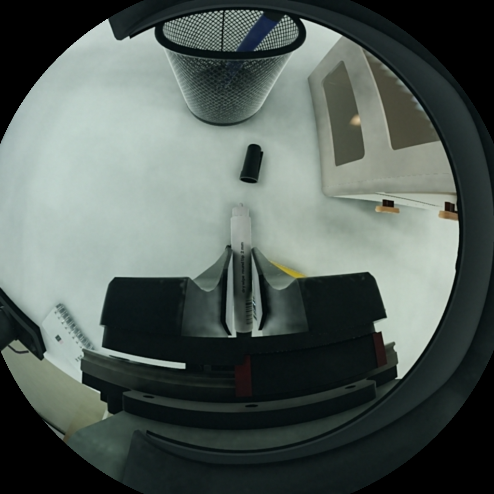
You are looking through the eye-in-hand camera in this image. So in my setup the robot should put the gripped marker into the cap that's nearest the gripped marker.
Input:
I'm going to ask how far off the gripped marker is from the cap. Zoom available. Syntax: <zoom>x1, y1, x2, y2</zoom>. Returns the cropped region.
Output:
<zoom>180, 130, 300, 250</zoom>
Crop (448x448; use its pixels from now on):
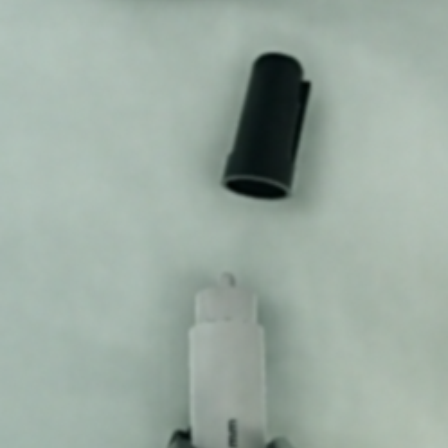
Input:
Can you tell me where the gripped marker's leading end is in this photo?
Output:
(226, 272)
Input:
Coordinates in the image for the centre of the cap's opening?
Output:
(256, 188)
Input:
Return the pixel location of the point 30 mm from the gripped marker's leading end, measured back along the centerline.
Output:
(229, 408)
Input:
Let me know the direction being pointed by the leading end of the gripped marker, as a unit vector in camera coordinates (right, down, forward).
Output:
[-0.03, -0.99, 0.11]
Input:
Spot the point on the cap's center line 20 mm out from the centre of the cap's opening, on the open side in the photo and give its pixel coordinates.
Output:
(241, 273)
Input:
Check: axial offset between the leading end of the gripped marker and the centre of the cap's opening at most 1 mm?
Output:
No
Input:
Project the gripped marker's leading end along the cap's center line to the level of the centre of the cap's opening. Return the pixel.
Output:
(242, 184)
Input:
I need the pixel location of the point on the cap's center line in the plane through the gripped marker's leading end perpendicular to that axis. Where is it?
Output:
(241, 276)
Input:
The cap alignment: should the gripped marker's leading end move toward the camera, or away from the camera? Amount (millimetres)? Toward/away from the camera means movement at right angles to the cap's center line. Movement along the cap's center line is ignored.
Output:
Away, 1.4 mm
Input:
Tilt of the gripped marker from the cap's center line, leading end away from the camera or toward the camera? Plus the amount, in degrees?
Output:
Away, 10°
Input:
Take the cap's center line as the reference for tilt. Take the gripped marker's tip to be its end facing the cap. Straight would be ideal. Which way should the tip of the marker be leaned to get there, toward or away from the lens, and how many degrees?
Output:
Toward the lens, 10°
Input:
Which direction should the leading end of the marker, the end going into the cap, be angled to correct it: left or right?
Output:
right
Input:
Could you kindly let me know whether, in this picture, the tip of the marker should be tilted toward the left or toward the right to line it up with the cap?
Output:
The tip should be tilted toward the right.
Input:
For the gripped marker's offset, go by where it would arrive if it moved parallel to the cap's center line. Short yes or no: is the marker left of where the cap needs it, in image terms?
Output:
Yes
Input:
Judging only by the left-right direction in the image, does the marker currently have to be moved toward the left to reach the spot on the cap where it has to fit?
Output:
No
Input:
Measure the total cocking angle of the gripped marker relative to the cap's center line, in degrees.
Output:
14°
